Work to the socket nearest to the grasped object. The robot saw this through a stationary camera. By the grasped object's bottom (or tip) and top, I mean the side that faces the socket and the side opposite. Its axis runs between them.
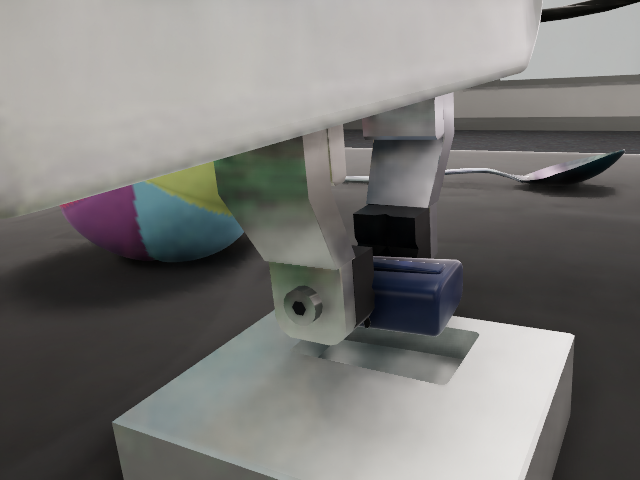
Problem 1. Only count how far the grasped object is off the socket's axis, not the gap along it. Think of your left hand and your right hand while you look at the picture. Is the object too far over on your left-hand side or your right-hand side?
It's too far over on the left-hand side.
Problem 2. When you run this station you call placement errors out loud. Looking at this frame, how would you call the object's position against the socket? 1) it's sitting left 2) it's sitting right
1
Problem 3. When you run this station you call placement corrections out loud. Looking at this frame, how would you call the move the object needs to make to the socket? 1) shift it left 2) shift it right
2
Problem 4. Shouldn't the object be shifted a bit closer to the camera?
Yes
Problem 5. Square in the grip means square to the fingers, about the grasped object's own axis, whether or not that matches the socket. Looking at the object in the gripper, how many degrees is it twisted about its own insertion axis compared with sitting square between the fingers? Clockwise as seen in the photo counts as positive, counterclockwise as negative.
-6°
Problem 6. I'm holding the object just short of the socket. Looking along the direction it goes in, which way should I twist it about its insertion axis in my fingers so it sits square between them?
Clockwise
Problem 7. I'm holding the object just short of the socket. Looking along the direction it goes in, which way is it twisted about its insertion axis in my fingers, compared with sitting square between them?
Counterclockwise
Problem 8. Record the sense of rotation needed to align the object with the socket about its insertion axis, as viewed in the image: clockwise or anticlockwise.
clockwise
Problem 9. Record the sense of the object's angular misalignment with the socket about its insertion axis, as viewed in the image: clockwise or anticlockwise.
anticlockwise
